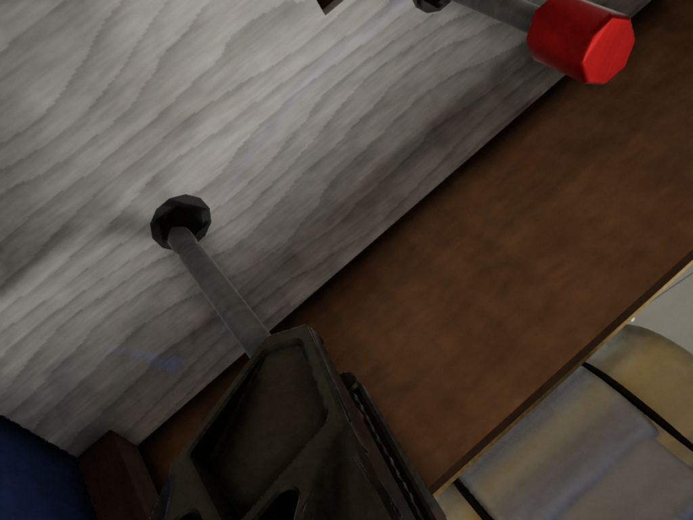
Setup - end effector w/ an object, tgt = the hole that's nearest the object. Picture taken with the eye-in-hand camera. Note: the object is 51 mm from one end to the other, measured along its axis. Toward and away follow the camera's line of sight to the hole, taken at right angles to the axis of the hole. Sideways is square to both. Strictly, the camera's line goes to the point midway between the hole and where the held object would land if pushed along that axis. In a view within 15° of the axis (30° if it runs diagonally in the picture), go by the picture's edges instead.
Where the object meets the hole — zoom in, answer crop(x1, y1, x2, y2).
crop(110, 200, 270, 360)
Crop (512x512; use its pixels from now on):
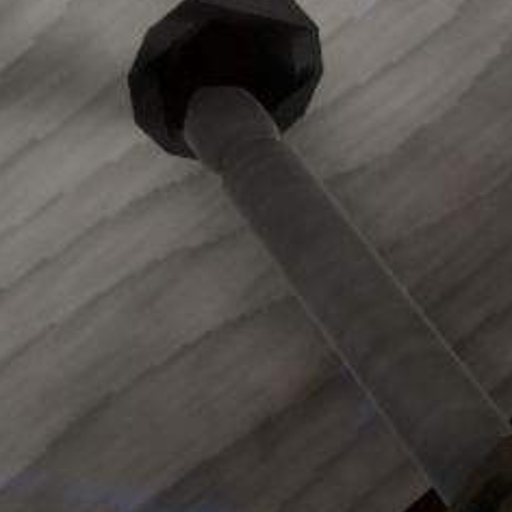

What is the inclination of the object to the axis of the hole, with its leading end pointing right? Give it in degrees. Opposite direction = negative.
-1

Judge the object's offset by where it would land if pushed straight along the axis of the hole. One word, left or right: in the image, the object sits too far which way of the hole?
left

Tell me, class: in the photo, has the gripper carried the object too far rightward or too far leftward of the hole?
It has carried it too far leftward.
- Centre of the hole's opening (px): (227, 74)
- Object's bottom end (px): (204, 98)
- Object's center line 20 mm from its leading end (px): (360, 306)
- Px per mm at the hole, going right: 20.0
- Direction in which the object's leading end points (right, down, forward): [-0.50, -0.49, 0.71]
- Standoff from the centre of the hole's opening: 1 mm
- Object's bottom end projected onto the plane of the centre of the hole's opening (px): (198, 89)
